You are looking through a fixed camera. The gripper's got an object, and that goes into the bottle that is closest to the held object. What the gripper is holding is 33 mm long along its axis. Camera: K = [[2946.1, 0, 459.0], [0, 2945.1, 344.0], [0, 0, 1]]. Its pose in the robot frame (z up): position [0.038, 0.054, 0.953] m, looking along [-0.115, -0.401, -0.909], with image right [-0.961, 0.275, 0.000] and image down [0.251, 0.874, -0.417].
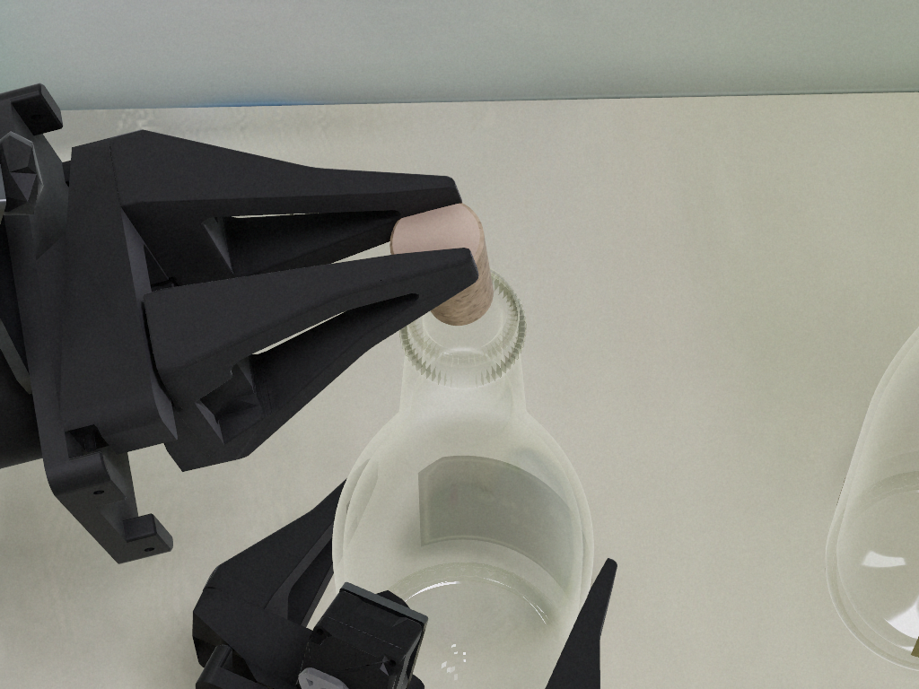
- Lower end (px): (460, 296)
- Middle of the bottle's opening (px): (462, 309)
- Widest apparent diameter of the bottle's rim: 89 px
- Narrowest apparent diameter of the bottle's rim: 80 px
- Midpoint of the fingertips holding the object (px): (466, 228)
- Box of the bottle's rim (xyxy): [418, 270, 506, 349]
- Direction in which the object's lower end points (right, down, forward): [0.18, 0.39, 0.91]
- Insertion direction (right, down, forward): [0.00, 0.42, 0.91]
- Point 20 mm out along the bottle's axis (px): (462, 274)
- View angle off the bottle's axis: 25 degrees
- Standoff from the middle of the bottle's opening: 4.6 mm
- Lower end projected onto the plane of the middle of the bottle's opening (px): (460, 304)
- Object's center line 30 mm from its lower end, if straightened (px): (460, 241)
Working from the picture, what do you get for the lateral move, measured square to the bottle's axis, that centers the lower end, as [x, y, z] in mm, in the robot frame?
[0.0, 1.6, 0.0]
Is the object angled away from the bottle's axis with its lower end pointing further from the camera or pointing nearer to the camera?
Further
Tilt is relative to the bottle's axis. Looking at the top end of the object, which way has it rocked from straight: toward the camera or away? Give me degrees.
Toward the camera, 2°
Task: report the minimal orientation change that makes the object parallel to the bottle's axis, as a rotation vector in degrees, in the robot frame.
[-1, -10, 0]
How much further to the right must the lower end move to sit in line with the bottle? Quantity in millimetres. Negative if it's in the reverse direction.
+0.5
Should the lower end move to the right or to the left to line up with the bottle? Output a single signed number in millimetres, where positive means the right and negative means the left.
+0.5
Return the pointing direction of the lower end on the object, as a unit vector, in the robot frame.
[-0.18, 0.02, -0.98]
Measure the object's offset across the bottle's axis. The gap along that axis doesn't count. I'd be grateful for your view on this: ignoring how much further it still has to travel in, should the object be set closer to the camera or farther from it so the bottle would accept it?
closer
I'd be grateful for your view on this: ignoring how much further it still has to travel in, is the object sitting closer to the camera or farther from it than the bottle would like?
farther
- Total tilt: 10 degrees
